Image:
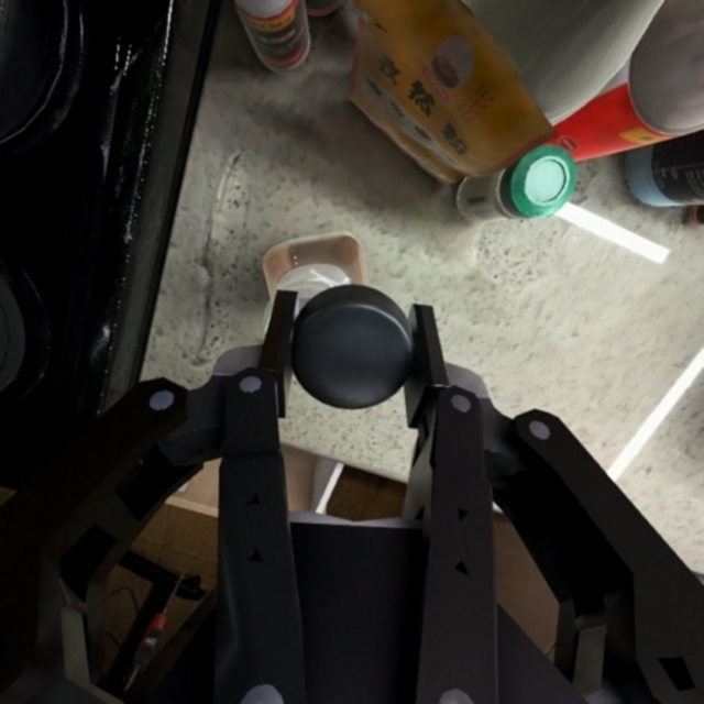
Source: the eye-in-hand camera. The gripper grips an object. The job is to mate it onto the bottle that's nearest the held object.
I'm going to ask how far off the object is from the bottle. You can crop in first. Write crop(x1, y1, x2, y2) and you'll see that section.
crop(210, 180, 510, 480)
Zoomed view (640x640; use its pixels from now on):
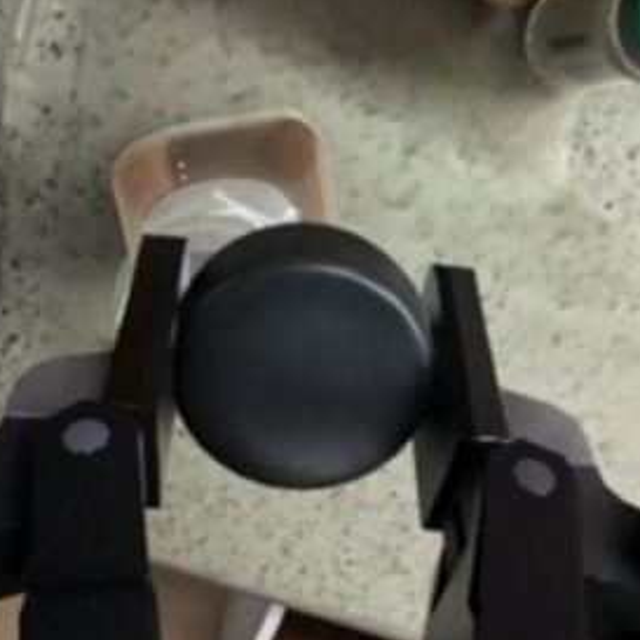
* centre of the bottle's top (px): (203, 336)
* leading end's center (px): (300, 340)
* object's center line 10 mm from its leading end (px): (302, 367)
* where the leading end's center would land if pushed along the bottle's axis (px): (298, 314)

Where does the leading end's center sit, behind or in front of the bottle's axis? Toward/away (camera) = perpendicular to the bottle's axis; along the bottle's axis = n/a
in front

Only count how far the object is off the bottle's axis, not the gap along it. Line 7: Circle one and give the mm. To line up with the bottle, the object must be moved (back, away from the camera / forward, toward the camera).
Back, away from the camera, 6.1 mm

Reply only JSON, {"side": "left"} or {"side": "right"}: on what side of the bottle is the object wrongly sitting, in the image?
{"side": "right"}

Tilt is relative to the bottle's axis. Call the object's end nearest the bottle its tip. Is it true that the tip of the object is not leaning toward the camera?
No

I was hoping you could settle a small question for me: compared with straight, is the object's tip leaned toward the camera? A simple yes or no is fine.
Yes
